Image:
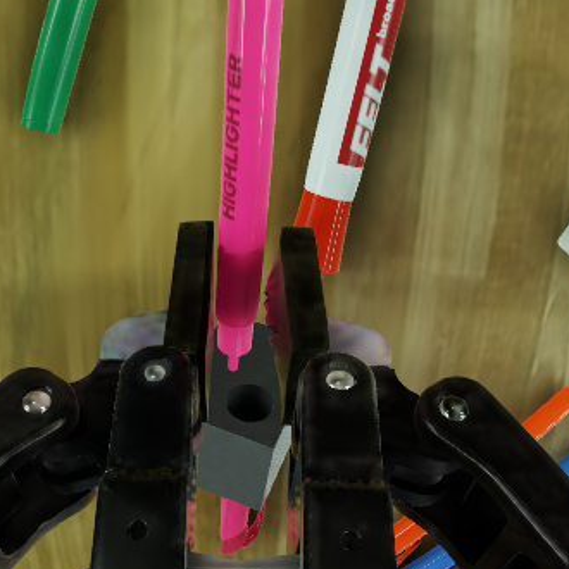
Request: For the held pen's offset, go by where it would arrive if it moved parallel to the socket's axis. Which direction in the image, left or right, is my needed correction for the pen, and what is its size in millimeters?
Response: Right, 5.3 mm

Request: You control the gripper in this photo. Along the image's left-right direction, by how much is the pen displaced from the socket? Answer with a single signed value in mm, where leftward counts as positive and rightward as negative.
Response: +5.3 mm

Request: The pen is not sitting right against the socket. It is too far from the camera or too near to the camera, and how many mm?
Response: Too far from the camera, by 1.6 mm.

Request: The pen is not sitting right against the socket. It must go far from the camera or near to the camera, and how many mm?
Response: Near to the camera, by 1.6 mm.
